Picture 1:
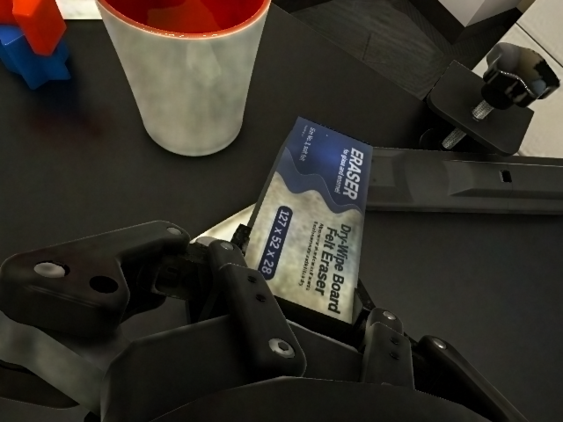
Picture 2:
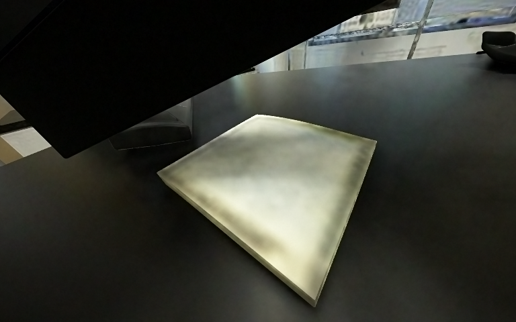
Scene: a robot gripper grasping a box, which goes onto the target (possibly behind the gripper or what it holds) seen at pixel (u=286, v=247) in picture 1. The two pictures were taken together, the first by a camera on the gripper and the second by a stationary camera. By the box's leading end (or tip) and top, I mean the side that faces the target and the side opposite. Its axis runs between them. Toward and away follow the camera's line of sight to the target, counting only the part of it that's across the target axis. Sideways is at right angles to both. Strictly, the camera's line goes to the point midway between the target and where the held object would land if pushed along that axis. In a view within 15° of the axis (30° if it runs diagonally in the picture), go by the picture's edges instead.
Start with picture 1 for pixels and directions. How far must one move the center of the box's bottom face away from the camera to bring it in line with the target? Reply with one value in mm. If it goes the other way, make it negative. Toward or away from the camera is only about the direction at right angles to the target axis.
0
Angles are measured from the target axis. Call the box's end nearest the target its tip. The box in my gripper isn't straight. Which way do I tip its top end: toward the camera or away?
Toward the camera.
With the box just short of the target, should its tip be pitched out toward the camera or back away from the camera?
Back away from the camera
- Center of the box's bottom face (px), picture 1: (297, 228)
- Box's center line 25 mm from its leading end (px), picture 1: (312, 200)
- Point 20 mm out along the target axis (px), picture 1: (292, 236)
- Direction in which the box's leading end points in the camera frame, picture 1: [-0.29, 0.62, 0.73]
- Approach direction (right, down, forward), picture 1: [-0.17, 0.42, 0.89]
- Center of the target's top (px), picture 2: (249, 146)
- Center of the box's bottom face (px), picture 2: (235, 73)
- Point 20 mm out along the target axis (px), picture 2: (242, 107)
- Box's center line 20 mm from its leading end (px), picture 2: (206, 9)
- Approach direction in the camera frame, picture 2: [0.13, 0.80, 0.58]
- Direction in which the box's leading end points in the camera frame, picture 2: [0.39, 0.77, 0.50]
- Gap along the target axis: 33 mm
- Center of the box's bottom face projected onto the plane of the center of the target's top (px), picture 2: (248, 146)
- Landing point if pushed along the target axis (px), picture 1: (286, 247)
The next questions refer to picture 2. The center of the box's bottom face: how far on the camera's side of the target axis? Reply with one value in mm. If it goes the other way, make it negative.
0
